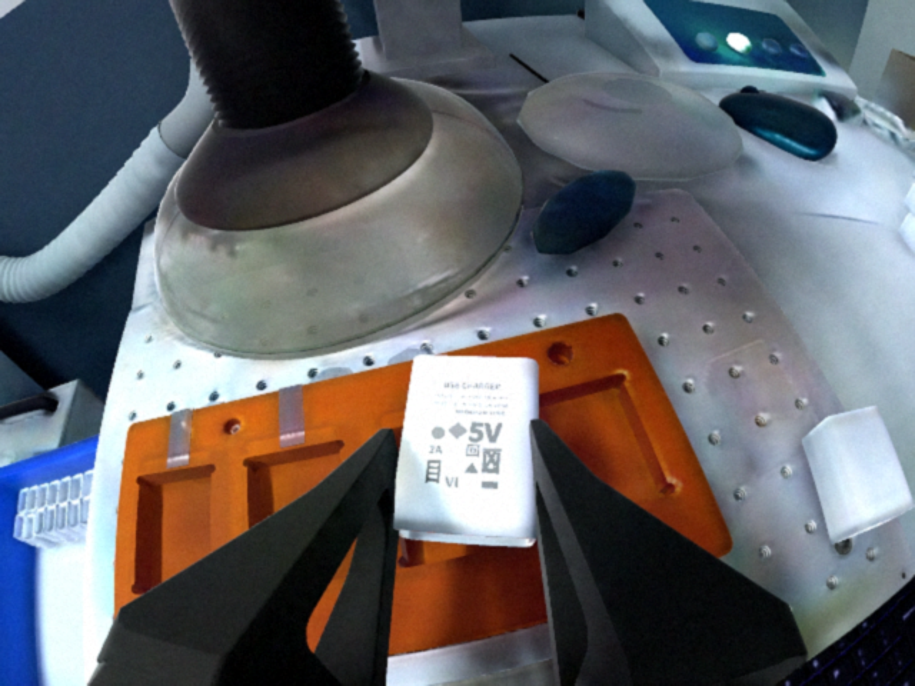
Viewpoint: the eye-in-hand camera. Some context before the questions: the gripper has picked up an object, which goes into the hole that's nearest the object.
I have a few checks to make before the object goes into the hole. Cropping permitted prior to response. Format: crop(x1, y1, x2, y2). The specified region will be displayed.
crop(320, 310, 660, 650)
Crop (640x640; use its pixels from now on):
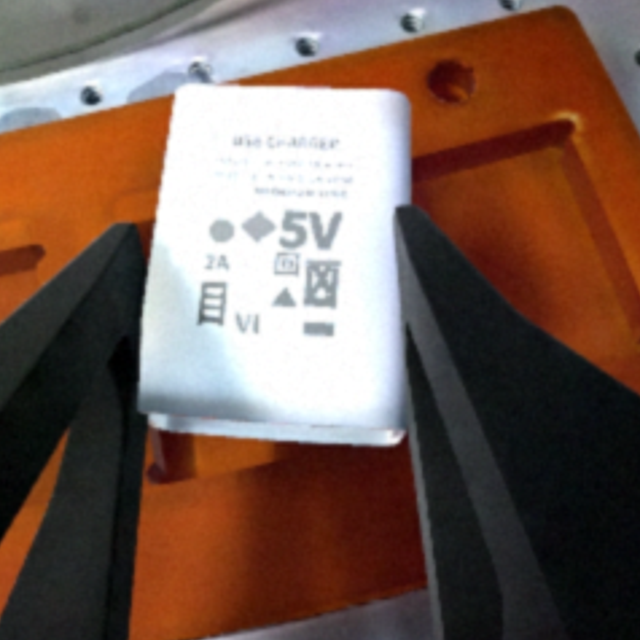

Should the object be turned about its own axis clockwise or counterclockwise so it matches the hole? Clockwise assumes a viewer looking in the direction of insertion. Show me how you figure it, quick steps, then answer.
Across its bottom, its midline runs from (181,282) to (397,293)
Matched to the hole, that would run from (182,314) to (393,261)
So it's rolled about 18° clockwise
=> counterclockwise

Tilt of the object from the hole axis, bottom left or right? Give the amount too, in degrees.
right, 2°

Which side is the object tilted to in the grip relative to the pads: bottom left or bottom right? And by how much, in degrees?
0°

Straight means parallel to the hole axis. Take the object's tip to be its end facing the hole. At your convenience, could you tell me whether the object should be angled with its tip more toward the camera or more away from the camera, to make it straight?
Toward

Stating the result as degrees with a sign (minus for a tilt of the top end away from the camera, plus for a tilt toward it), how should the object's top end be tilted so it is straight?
-6°

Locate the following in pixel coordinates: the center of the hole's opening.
(236,327)

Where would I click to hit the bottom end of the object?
(288,289)

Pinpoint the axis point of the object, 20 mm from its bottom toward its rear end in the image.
(279,249)

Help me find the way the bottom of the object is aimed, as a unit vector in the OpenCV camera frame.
[0.09, 0.49, 0.86]

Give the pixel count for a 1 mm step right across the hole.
6.1

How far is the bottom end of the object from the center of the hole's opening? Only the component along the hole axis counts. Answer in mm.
14.5 mm

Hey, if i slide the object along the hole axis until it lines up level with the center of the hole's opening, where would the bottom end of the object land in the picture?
(292,320)
